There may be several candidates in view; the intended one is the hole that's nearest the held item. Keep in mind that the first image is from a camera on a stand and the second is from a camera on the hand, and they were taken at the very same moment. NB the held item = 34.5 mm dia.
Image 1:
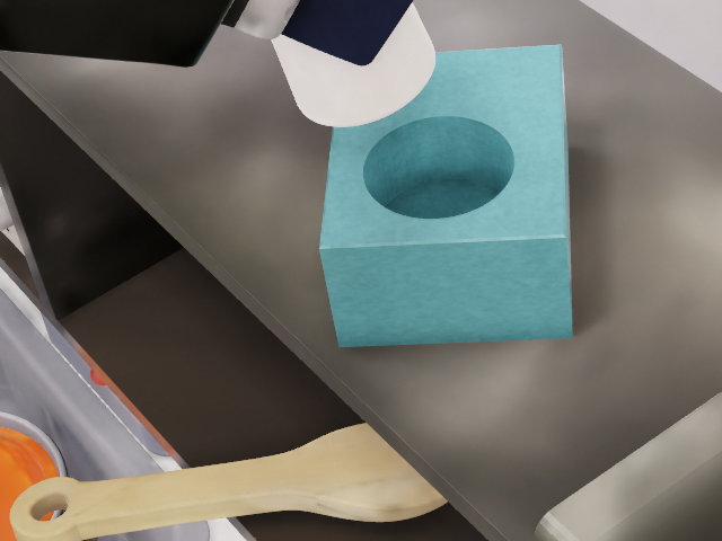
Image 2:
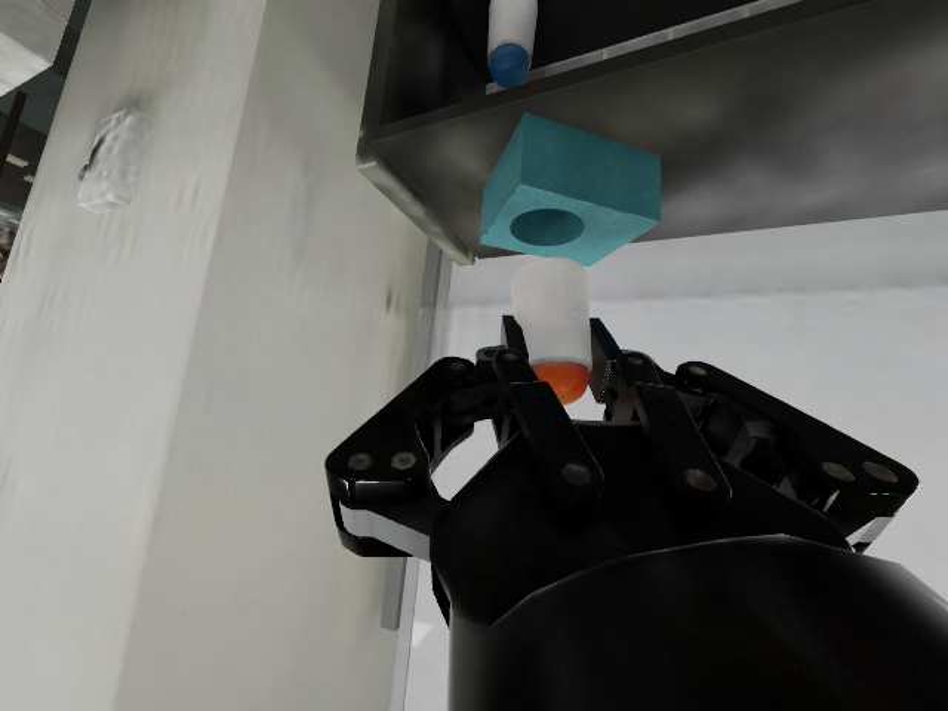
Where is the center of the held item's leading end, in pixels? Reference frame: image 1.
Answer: (367, 79)
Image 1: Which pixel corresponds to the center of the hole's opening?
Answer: (438, 166)
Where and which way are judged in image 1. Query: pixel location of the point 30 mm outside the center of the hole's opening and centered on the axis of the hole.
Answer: (426, 71)
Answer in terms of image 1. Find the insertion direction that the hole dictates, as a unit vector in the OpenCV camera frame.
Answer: [0.13, 0.70, 0.70]
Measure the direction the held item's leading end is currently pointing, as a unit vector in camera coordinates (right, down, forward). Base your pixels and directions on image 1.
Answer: [0.33, 0.68, 0.66]
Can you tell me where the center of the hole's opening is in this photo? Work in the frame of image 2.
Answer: (546, 229)
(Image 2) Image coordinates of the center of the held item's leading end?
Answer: (548, 278)
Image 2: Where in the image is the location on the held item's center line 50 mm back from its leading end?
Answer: (554, 382)
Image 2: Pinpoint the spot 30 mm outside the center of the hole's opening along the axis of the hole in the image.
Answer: (543, 284)
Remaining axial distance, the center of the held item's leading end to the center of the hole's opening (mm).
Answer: 32 mm
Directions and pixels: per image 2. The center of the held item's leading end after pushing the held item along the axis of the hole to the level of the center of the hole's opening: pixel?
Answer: (551, 214)
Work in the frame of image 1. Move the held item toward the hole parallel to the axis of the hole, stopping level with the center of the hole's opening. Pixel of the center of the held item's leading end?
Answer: (383, 180)
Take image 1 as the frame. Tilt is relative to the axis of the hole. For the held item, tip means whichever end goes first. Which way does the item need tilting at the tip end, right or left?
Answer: Left
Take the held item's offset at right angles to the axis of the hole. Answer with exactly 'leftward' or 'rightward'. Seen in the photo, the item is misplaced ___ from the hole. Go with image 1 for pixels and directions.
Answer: leftward
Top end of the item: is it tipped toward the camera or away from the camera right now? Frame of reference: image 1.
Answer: away
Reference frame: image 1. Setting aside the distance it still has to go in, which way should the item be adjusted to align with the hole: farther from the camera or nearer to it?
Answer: Farther
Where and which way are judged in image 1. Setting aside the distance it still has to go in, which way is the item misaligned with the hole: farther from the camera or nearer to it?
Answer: Nearer
